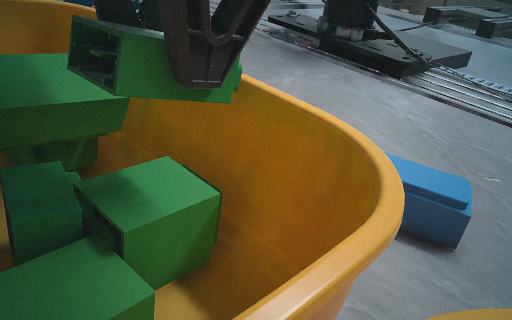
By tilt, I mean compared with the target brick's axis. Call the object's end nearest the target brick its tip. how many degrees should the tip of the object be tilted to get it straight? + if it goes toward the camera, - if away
-10.6°

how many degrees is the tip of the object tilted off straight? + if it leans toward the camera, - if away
+10.6°

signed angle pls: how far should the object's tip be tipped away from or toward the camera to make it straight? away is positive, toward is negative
+10.6°

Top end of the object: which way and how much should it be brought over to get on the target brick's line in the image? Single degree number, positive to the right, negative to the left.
-6.4°

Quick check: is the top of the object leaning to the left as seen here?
No.

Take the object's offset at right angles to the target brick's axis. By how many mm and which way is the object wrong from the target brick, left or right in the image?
0.6 mm left

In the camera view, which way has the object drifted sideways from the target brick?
To the left
